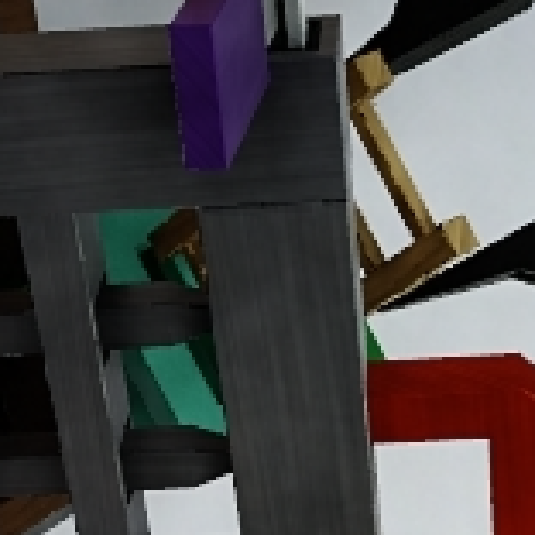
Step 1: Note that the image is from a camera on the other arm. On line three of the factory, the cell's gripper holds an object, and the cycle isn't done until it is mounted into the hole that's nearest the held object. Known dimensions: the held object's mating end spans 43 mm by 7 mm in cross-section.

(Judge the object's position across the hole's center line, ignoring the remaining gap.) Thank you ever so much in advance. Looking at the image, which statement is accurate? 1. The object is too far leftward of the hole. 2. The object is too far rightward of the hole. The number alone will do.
1
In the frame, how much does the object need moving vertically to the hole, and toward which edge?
5.3 mm, toward the top edge
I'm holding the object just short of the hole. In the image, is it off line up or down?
down
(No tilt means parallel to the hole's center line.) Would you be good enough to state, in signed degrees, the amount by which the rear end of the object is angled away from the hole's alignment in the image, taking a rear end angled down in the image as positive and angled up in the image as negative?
-8°
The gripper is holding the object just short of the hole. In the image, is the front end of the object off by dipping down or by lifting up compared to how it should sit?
down
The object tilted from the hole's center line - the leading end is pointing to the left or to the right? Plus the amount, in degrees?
11° left
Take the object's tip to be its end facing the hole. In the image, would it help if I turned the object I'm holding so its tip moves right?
Yes
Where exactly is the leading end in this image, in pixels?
(200, 314)
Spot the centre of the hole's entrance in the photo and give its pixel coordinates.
(189, 320)
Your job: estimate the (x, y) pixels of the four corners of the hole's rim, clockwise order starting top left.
(133, 248), (160, 235), (245, 392), (219, 406)
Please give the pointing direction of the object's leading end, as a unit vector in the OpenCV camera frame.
[-0.53, 0.29, 0.80]
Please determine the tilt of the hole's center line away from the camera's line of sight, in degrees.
22
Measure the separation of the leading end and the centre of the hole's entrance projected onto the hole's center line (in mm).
25.4
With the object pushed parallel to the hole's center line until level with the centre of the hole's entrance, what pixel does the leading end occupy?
(171, 339)
